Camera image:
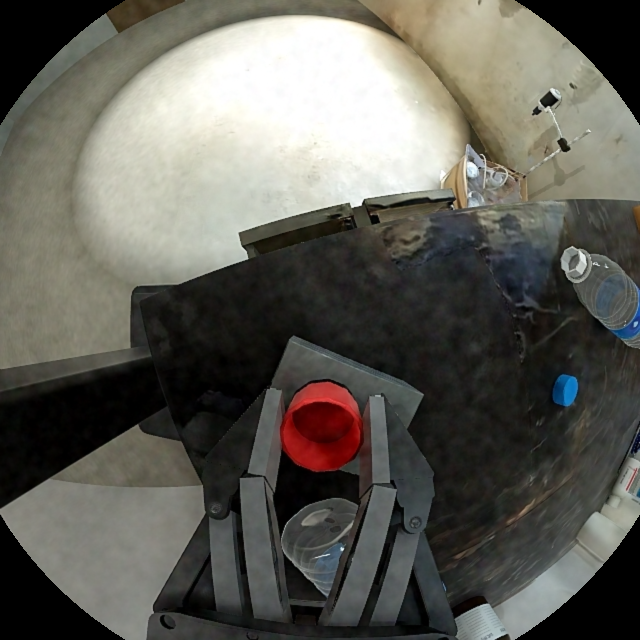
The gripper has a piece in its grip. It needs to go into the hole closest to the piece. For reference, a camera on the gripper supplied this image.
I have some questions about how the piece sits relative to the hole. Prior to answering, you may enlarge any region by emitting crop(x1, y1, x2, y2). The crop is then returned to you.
crop(230, 320, 370, 460)
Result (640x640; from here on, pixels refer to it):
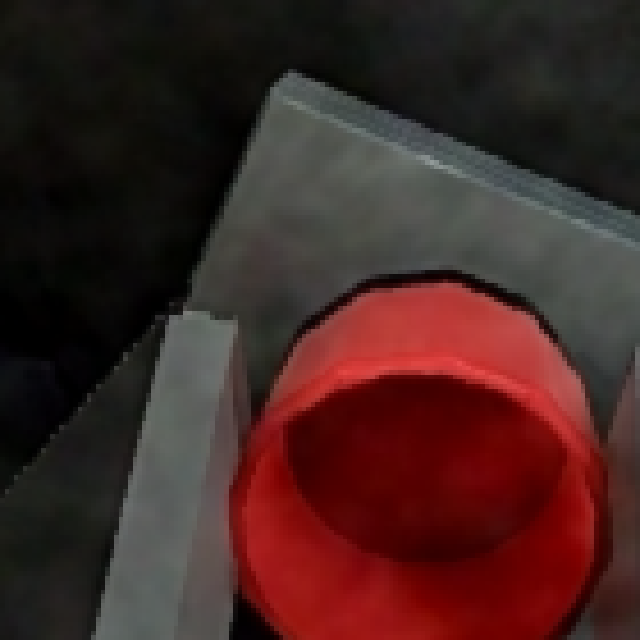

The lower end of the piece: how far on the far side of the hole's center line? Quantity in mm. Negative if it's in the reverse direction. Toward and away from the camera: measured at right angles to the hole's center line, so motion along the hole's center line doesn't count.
0.0

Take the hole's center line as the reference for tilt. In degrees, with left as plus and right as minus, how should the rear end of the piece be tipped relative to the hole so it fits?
-4°

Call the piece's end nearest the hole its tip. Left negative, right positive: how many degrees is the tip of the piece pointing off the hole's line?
4°
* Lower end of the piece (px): (428, 431)
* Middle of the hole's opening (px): (426, 421)
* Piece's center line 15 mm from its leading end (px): (424, 480)
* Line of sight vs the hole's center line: 21 degrees
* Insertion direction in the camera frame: [-0.03, 0.00, 1.00]
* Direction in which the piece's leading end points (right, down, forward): [0.04, 0.02, 1.00]
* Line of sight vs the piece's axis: 20 degrees
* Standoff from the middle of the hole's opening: 3.1 mm
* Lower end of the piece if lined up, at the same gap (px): (428, 431)
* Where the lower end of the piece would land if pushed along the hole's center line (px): (427, 421)
